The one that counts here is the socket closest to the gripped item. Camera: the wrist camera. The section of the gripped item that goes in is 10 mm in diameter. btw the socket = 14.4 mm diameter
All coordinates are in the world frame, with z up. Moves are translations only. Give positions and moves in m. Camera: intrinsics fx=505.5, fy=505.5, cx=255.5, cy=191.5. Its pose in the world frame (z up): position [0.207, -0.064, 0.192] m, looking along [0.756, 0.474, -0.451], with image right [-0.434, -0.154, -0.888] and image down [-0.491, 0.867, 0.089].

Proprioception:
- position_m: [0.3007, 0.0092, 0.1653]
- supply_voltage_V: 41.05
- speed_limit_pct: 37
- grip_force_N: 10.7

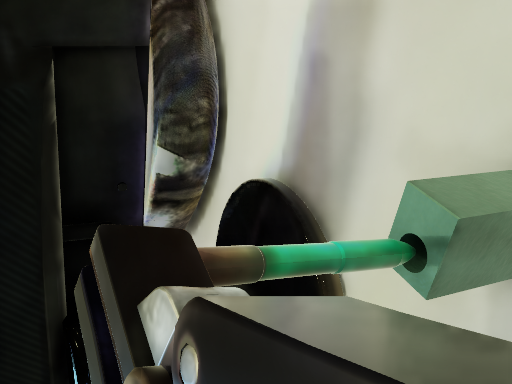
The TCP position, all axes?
[0.3007, 0.0092, 0.1653]
